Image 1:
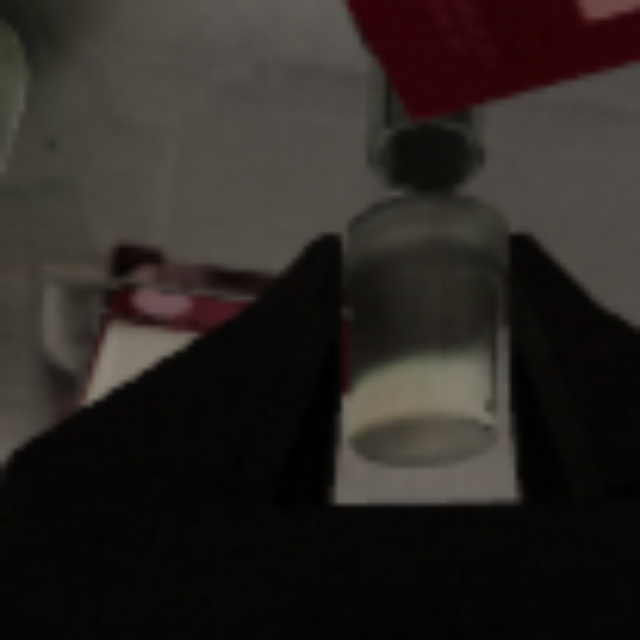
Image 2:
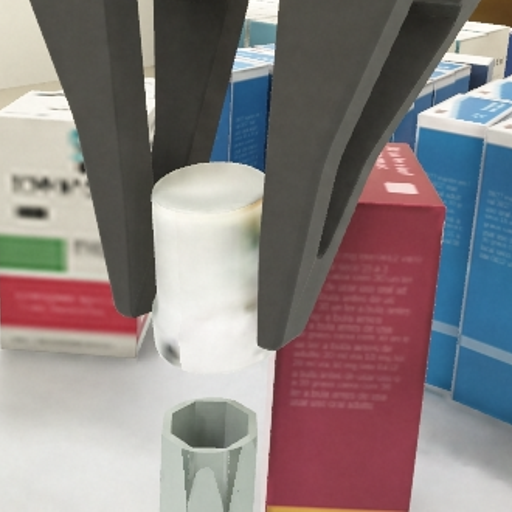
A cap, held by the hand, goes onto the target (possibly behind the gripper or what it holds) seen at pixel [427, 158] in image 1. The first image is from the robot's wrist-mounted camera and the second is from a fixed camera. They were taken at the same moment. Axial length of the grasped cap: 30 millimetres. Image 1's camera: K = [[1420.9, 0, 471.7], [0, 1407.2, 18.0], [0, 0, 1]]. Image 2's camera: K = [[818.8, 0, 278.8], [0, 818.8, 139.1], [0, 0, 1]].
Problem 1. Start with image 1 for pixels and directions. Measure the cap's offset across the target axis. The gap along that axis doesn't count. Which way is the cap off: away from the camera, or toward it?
toward
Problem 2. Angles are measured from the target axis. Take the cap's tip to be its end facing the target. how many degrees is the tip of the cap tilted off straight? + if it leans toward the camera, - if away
+11°
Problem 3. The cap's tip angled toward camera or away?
toward
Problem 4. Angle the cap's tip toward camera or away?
away
